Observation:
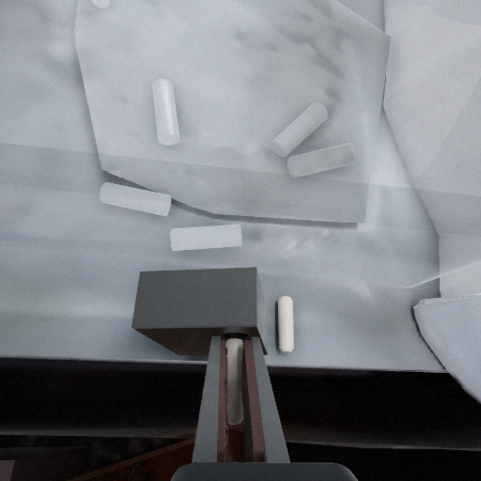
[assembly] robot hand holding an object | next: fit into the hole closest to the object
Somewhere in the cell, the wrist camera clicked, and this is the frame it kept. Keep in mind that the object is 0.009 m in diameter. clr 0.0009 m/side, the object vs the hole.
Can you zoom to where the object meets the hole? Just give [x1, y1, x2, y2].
[180, 280, 310, 410]
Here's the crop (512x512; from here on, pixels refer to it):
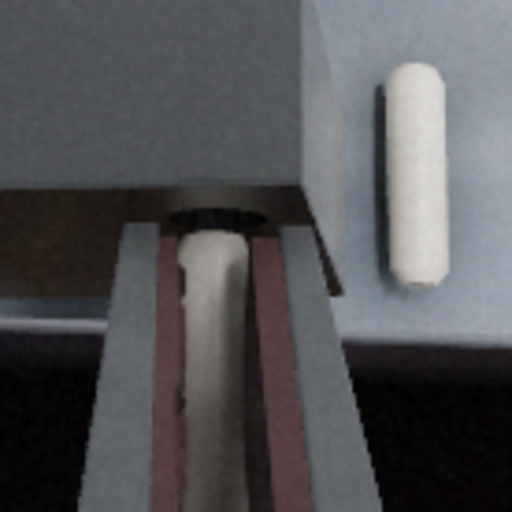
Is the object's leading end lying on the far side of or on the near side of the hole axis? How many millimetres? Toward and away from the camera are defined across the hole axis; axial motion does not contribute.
1.8 mm to the far side
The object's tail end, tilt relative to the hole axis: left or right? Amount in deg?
0.5° right
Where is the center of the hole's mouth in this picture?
(217, 219)
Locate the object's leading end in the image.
(213, 233)
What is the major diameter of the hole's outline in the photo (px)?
101
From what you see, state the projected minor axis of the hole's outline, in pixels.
22
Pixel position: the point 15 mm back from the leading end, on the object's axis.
(211, 378)
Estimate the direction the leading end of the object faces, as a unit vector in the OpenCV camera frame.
[0.01, -0.89, 0.46]
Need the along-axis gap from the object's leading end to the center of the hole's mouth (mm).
1.2
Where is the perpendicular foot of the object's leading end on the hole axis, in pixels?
(217, 230)
